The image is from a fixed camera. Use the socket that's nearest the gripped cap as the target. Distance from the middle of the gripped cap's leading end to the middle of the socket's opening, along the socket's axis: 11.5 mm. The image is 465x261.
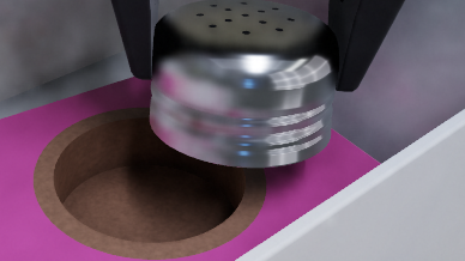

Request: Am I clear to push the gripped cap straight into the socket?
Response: No. Tilt the gripped cap's rear end 9° nearer to the camera, pivoting on its bottom. Shift the gripped cap 16.5 mm to the left and 2.5 mm nearer to the camera. Then guide it straight in.
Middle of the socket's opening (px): (148, 173)
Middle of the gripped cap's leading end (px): (238, 122)
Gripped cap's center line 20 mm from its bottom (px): (245, 22)
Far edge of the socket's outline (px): (155, 118)
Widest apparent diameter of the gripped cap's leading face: 182 px
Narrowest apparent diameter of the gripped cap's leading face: 81 px
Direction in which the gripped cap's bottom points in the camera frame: [0.00, 0.95, 0.31]
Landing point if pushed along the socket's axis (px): (234, 171)
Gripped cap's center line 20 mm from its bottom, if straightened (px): (245, 29)
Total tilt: 9°
